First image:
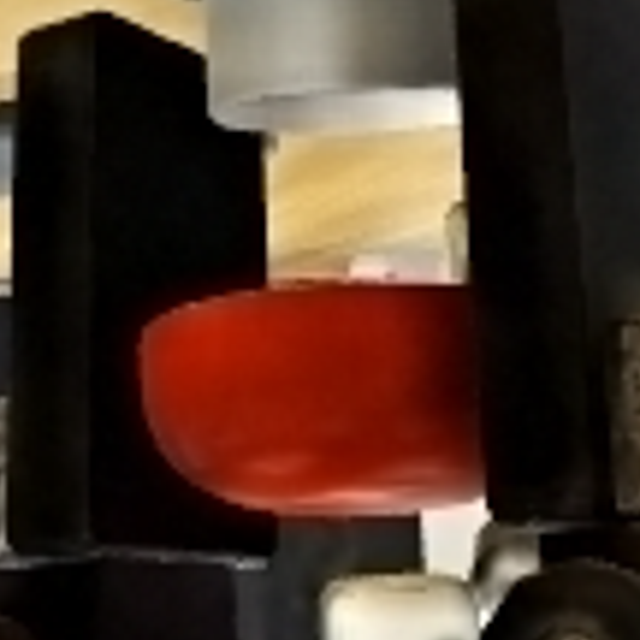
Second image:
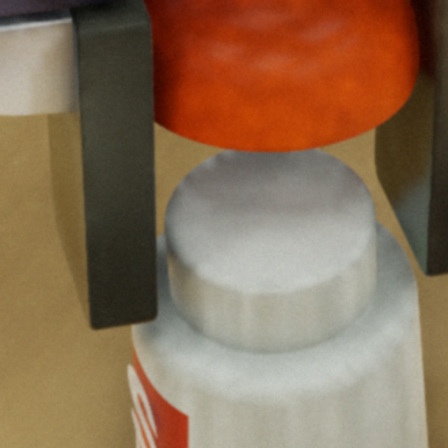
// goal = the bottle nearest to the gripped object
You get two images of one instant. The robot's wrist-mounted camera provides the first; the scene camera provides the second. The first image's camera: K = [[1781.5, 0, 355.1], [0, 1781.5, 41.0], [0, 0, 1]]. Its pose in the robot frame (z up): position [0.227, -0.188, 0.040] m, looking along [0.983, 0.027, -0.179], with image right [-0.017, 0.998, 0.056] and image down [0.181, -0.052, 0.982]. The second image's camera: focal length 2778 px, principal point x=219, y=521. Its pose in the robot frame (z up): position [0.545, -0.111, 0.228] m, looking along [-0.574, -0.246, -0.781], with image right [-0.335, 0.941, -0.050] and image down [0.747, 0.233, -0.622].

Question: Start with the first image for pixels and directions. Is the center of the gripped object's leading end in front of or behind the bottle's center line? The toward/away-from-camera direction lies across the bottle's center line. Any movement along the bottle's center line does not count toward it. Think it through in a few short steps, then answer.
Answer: The first image: leading end at x=361, y=325, bottle at x=361, y=114
The second image: leading end at x=270, y=71, bottle at x=269, y=212
Let g be the gap along the axis, d the offset away from the first image's camera, and s the offset to the right in the first image
s ≈ -0.8 mm
In the first image it looks 14.2 mm out along the axis: 0.99 g + 0.14 d = 14.2
In the second image it looks 14.0 mm out along the axis: 0.71 g - 0.67 d - 0.24 s = 14.0
Solving: g = 15.0 mm, d = -4.7 mm
Final answer: In front
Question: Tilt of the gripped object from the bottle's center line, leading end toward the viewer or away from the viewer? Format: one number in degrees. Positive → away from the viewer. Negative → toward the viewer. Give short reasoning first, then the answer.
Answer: If it were straight, the gripped object would be seen about 89° from end-on
It's seen about 79° from end-on
Its rear end leans 89 - 79 = 10° toward the viewer, so its leading end points away from the viewer
Final answer: 10
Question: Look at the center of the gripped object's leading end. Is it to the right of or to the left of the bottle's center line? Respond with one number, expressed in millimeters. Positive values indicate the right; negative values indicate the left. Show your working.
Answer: Leading end at x=361, y=325, bottle at x=361, y=114
Gap along the axis ≈ 15.0 mm
Pushed straight on, it lands at x=349, y=105
Its miss has a component of 12.1 px to the left
Scale that way ≈ 14.22 px/mm
Offset = 12.1 / 14.22 = 0.9 mm
Final answer: -0.9
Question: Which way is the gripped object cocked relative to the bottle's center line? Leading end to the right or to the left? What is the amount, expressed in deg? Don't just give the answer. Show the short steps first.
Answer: Leading end at x=361, y=325
10 mm back along its center line: x=367, y=477
If it were straight, that would be at x=370, y=477
The difference has a component of 2.7 px to the left
At about 15.15 px/mm, that's 2.7 / 15.15 = 0.2 mm
Its rear end leans asin(0.2 / 10) = 1° that way, so its leading end points to the right
Final answer: Right, 1 degree
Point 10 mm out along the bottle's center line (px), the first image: x=369, y=254
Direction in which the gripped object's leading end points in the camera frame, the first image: [-0.04, -0.94, 0.34]
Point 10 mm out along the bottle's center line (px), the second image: x=265, y=141
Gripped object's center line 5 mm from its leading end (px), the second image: x=270, y=28
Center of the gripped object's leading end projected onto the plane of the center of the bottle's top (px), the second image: x=275, y=178
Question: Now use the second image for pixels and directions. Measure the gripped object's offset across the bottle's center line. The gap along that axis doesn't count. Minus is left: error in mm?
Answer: 0.8 mm
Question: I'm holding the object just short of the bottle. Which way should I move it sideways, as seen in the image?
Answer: Left.
